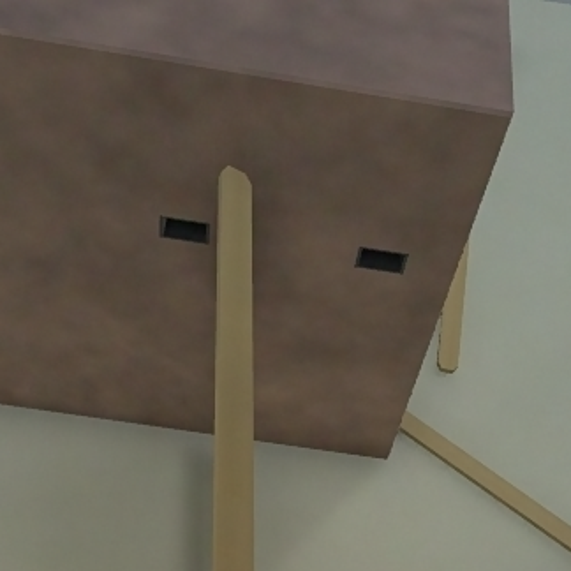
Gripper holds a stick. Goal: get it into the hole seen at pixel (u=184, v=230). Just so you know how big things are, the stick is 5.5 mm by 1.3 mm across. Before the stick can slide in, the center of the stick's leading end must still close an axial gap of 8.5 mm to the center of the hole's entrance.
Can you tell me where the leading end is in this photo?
[235, 172]
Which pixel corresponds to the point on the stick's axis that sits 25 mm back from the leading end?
[234, 280]
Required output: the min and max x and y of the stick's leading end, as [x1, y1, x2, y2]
[220, 163, 249, 181]
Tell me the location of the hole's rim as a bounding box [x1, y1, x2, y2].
[162, 217, 206, 242]
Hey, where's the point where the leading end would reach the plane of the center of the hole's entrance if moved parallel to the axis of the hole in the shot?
[240, 140]
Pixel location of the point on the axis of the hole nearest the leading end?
[178, 261]
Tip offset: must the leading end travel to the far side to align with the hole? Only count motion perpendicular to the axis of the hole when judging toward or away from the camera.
yes
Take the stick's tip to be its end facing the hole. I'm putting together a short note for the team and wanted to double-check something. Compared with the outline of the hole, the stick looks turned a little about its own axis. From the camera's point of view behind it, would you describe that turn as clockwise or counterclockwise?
Clockwise
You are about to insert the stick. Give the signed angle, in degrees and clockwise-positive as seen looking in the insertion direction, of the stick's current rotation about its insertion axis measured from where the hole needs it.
+21°
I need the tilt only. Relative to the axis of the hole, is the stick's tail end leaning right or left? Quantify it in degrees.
right, 6 deg
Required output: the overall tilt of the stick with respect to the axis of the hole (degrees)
6 deg
